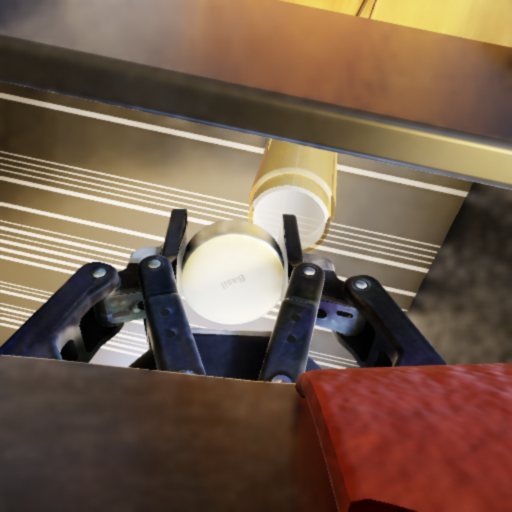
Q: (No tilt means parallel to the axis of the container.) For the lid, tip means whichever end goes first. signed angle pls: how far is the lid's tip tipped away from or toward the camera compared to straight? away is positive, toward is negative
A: +12.1°
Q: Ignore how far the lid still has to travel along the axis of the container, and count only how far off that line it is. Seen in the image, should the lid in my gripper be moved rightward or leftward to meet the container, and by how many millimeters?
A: Rightward, 20 mm
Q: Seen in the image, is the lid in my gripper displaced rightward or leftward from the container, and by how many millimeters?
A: Leftward, 20 mm
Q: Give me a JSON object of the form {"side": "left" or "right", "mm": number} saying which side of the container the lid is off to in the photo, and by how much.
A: {"side": "left", "mm": 20}
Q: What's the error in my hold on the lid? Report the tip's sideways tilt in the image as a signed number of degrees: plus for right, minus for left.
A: -9.8°
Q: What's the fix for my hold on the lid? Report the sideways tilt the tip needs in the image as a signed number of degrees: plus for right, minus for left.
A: 9.8°
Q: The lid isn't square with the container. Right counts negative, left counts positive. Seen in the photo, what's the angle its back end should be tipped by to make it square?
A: 9.8°
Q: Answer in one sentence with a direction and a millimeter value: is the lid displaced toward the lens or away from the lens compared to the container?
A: It is displaced 9 mm away from the lens.
